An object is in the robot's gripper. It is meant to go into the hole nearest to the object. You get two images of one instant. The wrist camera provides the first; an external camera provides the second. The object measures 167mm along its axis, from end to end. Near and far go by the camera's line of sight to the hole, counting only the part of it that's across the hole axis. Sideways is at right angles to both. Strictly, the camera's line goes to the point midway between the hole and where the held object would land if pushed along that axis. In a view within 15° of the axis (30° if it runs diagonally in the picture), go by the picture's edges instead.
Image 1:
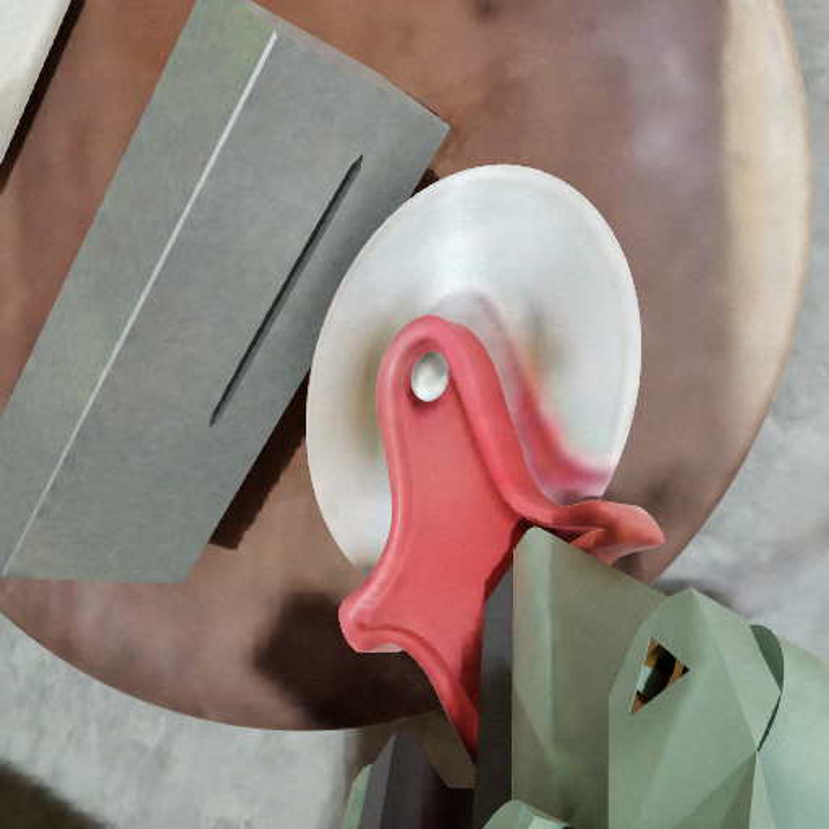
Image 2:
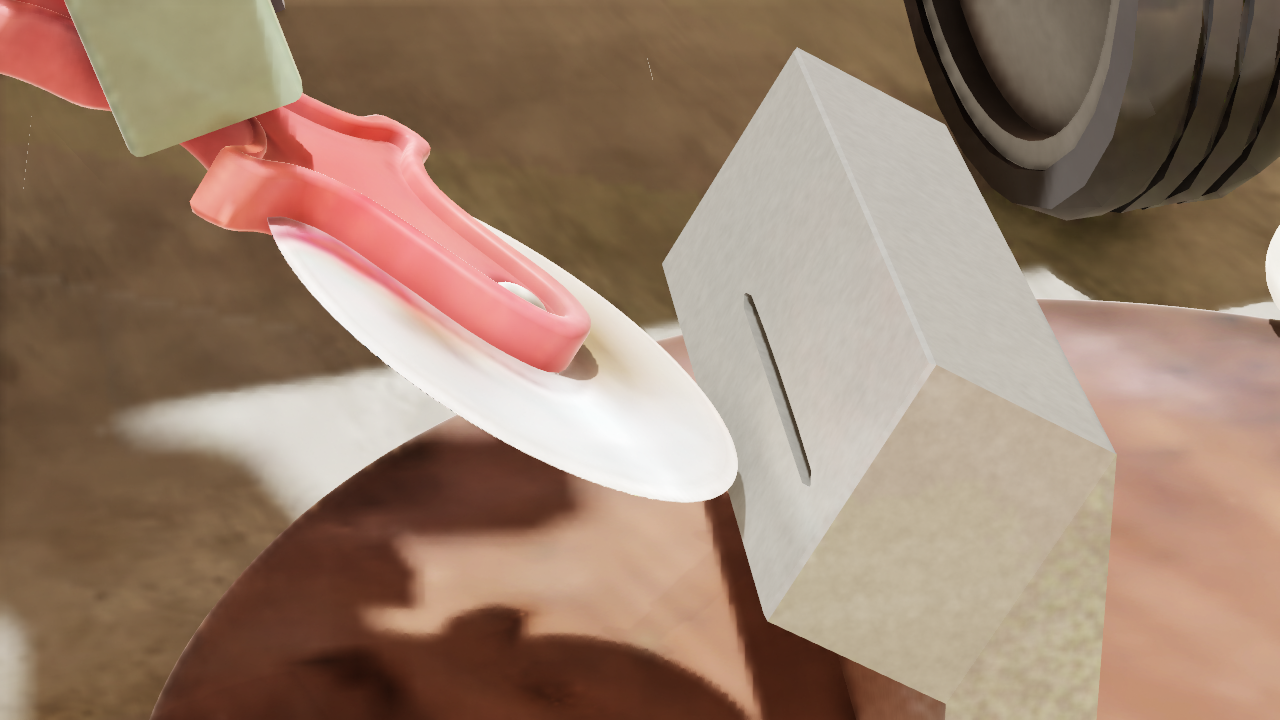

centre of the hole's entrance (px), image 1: (281, 298)
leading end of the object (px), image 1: (351, 266)
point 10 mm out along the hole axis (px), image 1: (305, 327)
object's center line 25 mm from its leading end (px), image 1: (415, 343)
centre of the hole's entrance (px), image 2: (776, 383)
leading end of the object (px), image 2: (735, 452)
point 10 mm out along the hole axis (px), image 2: (712, 352)
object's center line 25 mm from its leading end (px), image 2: (575, 365)
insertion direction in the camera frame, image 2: [0.86, 0.42, 0.30]
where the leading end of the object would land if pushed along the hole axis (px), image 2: (761, 464)
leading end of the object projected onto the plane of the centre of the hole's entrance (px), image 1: (341, 255)

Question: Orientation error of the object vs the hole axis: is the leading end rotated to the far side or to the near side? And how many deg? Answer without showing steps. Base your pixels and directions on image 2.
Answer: 1 degree to the near side

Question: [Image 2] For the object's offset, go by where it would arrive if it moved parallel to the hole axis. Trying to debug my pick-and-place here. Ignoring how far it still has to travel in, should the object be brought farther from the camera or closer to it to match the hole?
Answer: Farther

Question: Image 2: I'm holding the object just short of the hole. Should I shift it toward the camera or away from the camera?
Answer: I should shift it away from the camera.

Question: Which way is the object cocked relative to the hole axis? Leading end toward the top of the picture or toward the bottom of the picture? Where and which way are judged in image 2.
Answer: down

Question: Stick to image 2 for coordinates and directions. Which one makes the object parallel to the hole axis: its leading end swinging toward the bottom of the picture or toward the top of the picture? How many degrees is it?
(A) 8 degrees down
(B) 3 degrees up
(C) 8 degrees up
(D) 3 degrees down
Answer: B

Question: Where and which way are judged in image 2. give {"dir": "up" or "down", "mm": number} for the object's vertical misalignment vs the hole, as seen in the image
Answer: {"dir": "down", "mm": 10.6}
